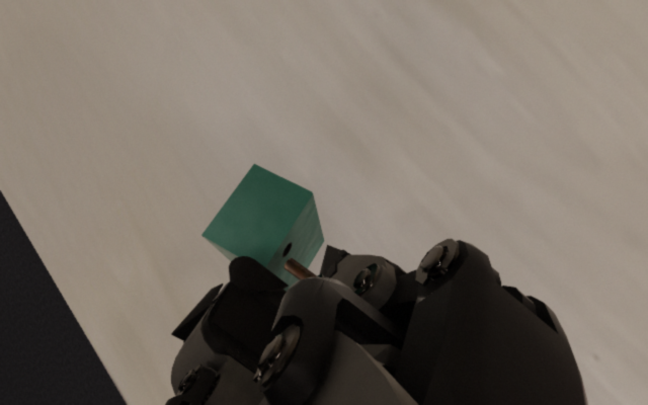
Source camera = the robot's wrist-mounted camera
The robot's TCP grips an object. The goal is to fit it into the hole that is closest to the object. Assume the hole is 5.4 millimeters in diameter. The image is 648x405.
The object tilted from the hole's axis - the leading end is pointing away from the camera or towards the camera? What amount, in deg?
Towards, 2°

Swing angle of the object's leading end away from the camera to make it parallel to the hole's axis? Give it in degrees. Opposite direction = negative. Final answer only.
+2

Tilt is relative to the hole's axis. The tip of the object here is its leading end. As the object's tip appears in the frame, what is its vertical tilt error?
Tip tilted up

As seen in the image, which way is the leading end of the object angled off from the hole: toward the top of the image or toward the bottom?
top

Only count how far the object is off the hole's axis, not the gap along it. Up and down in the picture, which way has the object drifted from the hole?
Down
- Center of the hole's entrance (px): (287, 249)
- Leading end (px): (287, 262)
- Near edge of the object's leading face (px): (285, 261)
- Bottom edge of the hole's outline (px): (283, 256)
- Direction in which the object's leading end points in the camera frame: [-0.81, -0.53, 0.25]
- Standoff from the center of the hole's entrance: 3 mm
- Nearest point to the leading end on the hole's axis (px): (293, 253)
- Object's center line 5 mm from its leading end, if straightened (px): (298, 269)
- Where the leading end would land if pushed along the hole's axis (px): (281, 259)
